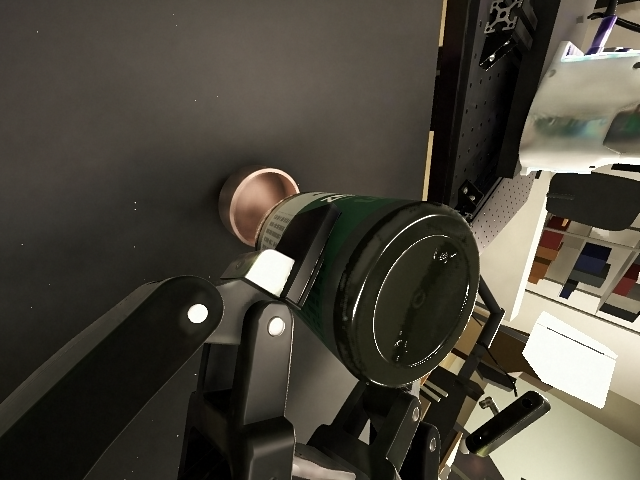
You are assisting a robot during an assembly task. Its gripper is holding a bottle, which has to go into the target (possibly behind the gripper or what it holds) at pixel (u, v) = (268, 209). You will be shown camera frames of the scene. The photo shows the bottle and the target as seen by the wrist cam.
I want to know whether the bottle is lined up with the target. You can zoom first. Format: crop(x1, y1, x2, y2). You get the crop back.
crop(140, 20, 490, 370)
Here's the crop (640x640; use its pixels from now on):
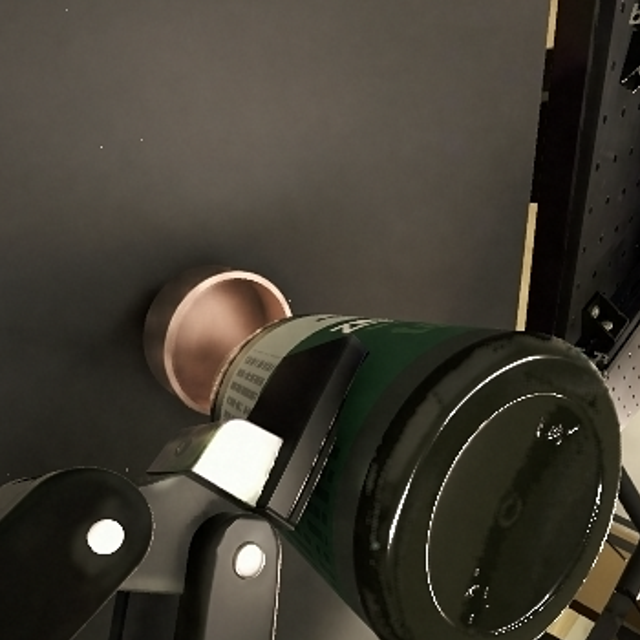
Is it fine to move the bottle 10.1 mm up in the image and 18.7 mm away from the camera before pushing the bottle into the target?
No. That move goes the wrong way. Swing the bottle's rear end 2.1 degrees down in the image and 16.3 degrees away from the camera, pivoting on its leading end. Move the bottle 10.1 mm up in the image and 18.7 mm towards the camera. Then push it straight in.
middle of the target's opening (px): (235, 347)
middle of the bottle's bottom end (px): (272, 396)
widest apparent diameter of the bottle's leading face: 127 px
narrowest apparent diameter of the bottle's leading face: 115 px
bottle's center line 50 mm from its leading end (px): (340, 429)
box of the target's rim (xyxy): [170, 278, 289, 411]
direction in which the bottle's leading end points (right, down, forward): [-0.49, -0.19, 0.85]
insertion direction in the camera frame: [-0.67, -0.33, 0.67]
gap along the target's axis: 8.9 mm
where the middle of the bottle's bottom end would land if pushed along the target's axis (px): (259, 389)
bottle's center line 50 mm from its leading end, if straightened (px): (368, 449)
